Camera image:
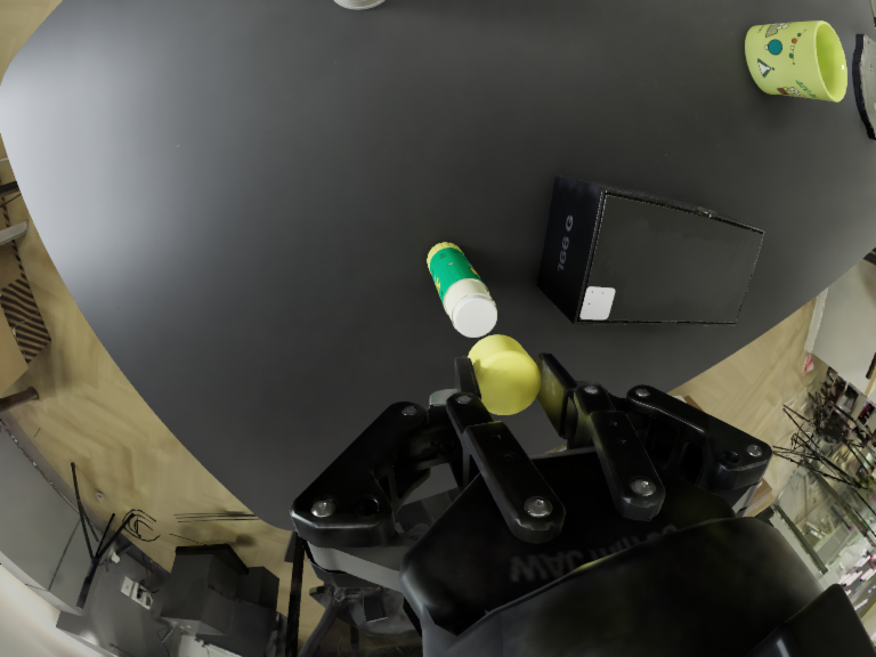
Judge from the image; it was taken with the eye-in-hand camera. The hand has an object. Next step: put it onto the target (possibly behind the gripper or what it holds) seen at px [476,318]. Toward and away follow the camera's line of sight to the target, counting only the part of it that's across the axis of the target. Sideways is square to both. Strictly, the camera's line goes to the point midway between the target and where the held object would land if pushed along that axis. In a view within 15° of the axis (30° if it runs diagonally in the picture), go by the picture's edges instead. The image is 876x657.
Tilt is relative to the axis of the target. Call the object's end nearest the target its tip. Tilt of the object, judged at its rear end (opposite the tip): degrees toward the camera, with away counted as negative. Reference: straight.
16°
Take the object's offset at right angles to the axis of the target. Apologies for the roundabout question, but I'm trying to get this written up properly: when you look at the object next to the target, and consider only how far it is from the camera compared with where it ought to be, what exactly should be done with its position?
Move it closer to the camera
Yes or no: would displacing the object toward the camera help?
Yes
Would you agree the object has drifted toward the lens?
No
